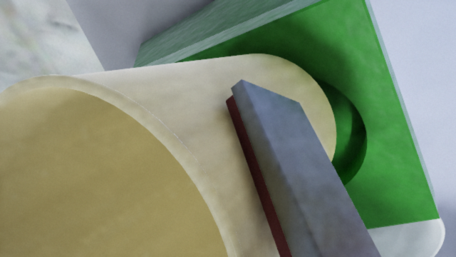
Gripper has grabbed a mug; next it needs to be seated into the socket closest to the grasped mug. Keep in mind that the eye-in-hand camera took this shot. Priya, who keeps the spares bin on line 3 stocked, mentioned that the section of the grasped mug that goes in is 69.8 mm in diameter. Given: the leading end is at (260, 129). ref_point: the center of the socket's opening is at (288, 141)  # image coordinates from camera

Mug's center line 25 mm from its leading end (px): (236, 147)
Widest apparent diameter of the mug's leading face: 153 px
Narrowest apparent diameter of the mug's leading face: 135 px
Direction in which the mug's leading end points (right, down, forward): [0.45, -0.27, 0.85]
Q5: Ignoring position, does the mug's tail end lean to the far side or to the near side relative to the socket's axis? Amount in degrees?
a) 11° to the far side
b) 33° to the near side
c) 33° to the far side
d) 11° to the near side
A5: d
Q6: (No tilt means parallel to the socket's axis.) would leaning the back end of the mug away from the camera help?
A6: yes
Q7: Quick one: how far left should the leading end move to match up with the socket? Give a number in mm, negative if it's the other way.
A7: -13.8
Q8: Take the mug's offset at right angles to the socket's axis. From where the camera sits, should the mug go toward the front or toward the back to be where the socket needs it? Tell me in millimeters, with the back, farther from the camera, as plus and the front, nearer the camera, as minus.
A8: +8.2 mm
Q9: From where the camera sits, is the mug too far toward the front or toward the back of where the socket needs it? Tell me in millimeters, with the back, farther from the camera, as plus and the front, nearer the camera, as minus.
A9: -8.2 mm
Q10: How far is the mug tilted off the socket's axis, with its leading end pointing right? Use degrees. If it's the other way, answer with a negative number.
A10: 14
